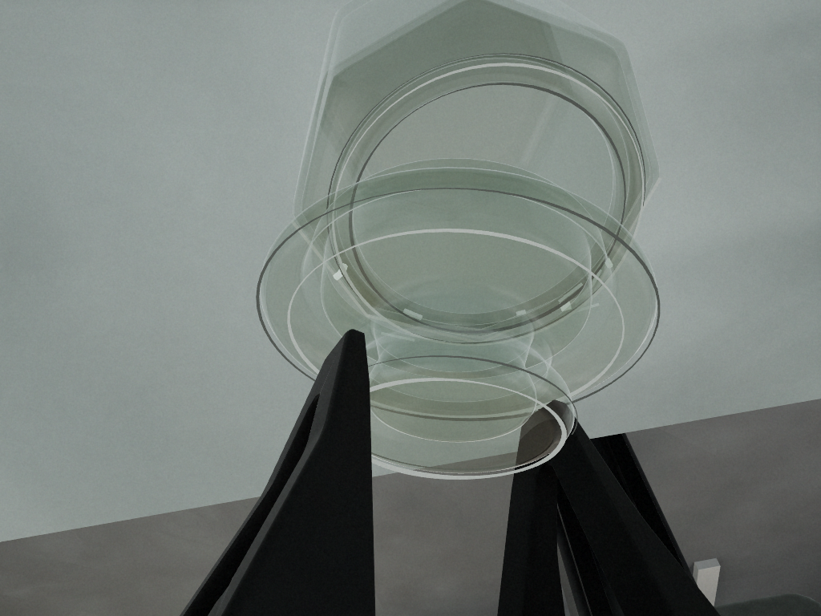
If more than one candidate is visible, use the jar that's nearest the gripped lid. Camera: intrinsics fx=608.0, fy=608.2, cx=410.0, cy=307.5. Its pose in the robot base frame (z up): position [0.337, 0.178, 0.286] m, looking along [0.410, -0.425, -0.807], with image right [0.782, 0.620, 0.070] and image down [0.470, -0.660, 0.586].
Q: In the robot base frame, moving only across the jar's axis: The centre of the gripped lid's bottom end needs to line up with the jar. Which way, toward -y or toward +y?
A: +y
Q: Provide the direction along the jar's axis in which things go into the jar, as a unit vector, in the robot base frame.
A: [0.00, 0.00, -1.00]
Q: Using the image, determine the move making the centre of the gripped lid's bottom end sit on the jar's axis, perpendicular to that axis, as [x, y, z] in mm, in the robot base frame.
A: [9.3, 8.5, 0.0]
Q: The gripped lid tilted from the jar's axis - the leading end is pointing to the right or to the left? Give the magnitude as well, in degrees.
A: right, 14°
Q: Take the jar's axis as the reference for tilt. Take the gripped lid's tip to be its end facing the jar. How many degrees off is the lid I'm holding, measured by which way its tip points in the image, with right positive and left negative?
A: 14°
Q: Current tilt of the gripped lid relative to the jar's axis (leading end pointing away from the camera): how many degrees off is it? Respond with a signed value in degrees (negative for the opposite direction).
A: -15
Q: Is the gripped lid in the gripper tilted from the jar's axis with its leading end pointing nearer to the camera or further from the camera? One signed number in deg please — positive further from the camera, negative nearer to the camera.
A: -15
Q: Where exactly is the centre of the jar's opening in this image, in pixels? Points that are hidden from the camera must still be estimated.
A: x=487, y=223
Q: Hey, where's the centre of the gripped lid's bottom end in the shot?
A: x=455, y=267
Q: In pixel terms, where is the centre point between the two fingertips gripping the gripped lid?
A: x=450, y=378
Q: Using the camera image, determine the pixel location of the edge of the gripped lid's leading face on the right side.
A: x=604, y=249
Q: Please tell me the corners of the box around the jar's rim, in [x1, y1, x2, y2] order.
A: [351, 84, 625, 331]
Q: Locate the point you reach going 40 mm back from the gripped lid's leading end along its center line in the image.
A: x=449, y=401
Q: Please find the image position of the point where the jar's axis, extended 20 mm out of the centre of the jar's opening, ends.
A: x=500, y=258
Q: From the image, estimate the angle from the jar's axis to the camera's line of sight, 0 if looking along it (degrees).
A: 30°
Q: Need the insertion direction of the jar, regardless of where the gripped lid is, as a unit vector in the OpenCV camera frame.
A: [-0.07, -0.59, 0.81]
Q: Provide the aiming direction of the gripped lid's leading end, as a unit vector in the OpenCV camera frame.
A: [0.08, -0.81, 0.58]
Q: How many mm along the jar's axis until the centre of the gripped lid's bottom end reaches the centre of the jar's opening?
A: 22 mm
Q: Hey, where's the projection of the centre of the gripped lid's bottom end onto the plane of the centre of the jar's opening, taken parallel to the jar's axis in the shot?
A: x=445, y=227
